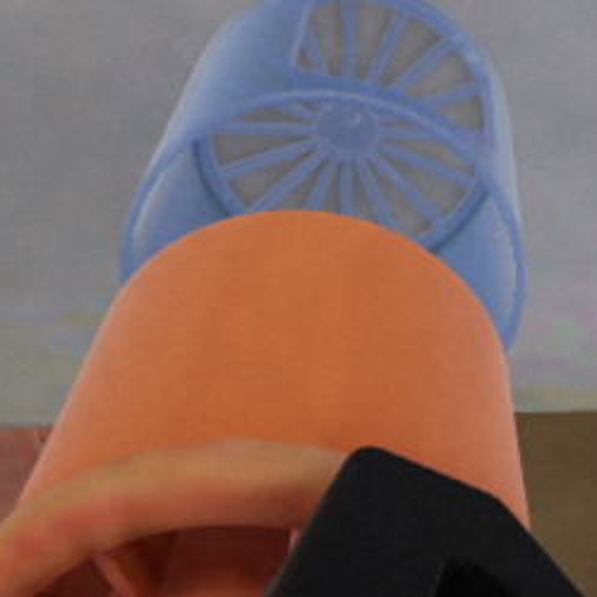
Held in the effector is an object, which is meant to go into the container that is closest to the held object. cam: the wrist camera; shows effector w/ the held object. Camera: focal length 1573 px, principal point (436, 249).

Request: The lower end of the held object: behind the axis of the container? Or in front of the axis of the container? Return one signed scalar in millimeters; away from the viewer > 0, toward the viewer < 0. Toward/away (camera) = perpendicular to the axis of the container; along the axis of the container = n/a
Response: -2.1
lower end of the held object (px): (301, 394)
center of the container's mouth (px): (322, 281)
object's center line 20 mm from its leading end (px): (286, 496)
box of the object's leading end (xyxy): [93, 208, 509, 559]
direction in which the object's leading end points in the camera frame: [0.00, -0.47, 0.88]
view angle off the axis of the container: 29 degrees
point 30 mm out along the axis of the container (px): (303, 399)
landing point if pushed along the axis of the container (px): (322, 267)
